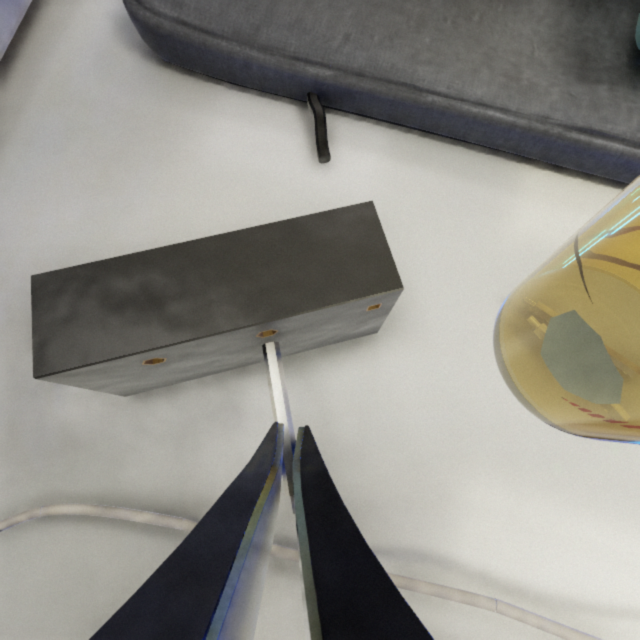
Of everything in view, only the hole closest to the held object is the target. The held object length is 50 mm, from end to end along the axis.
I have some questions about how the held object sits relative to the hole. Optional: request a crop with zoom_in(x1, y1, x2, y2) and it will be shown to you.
zoom_in(220, 320, 340, 440)
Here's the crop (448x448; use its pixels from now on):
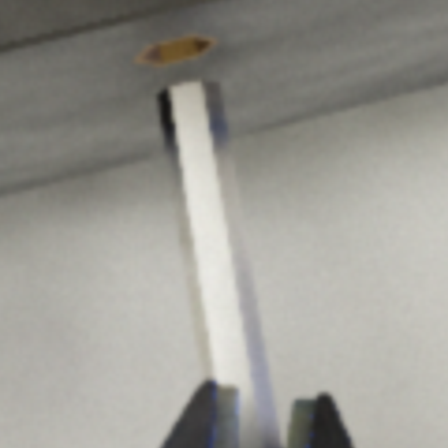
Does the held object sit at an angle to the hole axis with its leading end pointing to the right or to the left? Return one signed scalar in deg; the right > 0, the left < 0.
3
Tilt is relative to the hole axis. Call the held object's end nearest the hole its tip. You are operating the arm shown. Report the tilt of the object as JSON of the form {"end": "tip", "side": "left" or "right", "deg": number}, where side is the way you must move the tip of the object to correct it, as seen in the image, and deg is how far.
{"end": "tip", "side": "left", "deg": 3}
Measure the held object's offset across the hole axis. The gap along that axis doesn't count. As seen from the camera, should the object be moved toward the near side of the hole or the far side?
near
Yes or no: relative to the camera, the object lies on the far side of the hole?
Yes
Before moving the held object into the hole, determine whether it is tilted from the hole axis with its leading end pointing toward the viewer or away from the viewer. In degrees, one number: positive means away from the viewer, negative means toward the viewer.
0
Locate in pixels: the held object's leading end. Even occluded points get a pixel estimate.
(188,88)
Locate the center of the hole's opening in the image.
(175,50)
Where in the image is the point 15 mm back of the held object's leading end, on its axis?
(216,260)
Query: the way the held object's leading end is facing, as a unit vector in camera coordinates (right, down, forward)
[-0.20, -0.93, 0.30]
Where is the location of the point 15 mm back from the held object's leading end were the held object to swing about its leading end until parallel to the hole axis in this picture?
(226,258)
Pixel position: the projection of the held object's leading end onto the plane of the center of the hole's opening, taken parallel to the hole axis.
(181,60)
